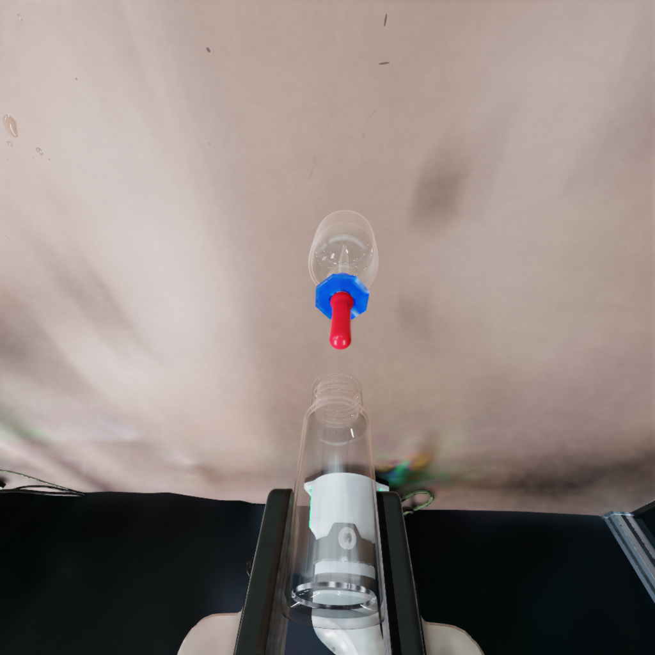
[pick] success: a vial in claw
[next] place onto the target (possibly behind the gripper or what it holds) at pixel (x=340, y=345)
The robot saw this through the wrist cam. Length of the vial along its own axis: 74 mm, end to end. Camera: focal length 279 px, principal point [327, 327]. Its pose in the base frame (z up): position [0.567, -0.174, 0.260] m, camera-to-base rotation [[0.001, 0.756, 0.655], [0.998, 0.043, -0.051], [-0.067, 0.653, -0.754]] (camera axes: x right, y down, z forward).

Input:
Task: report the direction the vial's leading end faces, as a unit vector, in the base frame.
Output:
[0.12, -0.03, -0.99]
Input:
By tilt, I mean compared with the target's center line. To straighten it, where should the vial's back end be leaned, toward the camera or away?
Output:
It should be leaned away from the camera.
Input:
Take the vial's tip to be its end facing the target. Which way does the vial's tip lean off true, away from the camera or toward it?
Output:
Away
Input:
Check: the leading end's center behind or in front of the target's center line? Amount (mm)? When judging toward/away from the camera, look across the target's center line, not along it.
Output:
in front, 6.2 mm
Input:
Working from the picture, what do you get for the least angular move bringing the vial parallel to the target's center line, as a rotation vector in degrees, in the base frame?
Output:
[1, 7, 0]
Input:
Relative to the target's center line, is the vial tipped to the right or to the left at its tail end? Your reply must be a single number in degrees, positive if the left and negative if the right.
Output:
-1
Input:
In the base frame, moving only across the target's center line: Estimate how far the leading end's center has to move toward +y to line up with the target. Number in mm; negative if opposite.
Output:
0.4
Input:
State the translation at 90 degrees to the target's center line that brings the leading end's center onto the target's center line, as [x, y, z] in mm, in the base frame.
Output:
[6.2, 0.4, 0.0]
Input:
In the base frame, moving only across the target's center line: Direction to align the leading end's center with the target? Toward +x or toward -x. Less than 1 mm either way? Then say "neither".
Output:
+x
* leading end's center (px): [337, 388]
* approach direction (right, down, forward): [0.07, -0.65, 0.75]
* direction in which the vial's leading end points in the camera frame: [0.04, -0.56, 0.83]
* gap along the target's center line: 34.4 mm
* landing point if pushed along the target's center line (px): [339, 337]
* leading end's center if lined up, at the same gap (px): [337, 396]
